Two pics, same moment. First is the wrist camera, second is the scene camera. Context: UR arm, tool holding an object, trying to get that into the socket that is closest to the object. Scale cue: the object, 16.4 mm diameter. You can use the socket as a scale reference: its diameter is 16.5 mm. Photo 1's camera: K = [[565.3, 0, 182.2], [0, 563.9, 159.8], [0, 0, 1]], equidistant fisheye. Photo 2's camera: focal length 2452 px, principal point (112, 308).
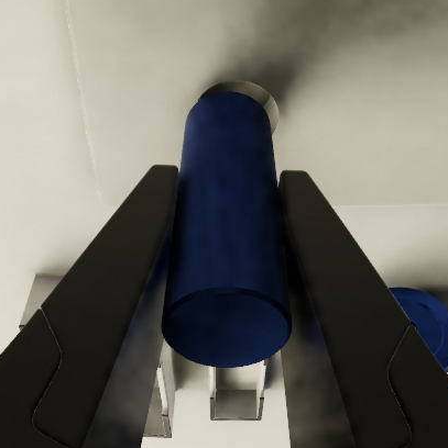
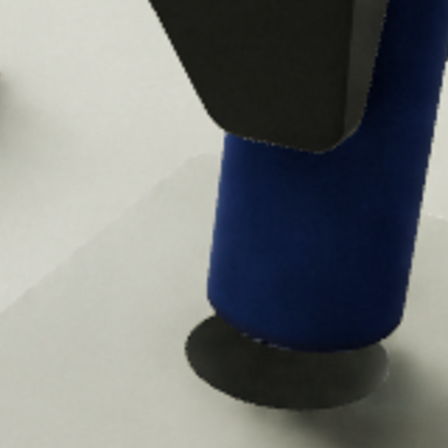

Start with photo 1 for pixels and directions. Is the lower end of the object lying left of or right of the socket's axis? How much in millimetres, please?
Left, 1.7 mm

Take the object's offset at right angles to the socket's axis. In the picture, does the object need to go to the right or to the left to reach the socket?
It needs to go to the right.

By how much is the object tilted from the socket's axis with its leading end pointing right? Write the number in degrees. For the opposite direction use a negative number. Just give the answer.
0

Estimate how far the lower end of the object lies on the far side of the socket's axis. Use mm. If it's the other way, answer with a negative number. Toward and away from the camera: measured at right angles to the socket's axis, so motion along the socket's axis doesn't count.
-0.4

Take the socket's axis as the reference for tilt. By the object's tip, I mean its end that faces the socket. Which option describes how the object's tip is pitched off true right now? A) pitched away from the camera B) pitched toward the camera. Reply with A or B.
A

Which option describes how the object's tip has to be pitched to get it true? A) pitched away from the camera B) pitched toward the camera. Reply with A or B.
B
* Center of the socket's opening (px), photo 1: (236, 118)
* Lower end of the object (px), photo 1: (227, 127)
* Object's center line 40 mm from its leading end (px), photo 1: (227, 281)
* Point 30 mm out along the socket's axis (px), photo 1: (238, 220)
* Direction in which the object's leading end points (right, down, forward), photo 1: [0.07, -0.57, 0.82]
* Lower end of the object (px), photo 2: (304, 304)
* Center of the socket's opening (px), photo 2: (287, 354)
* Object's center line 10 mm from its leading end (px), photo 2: (319, 198)
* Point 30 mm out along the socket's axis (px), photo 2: (321, 22)
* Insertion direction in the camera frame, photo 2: [-0.05, 0.86, 0.50]
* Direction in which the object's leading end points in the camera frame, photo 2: [-0.08, 0.85, 0.51]
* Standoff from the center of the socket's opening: 4.2 mm
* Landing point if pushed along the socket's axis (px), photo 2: (299, 346)
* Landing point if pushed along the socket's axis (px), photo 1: (227, 116)
